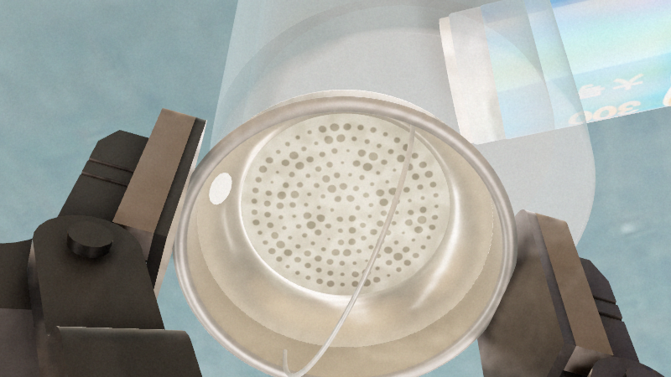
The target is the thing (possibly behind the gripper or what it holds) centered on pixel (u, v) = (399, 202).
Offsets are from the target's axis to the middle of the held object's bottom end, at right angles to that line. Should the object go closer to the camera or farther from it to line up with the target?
Farther
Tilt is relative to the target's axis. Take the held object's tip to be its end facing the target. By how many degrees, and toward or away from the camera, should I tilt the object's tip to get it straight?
8 degrees, toward the camera.
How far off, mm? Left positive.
9.0 mm
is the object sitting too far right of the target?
no
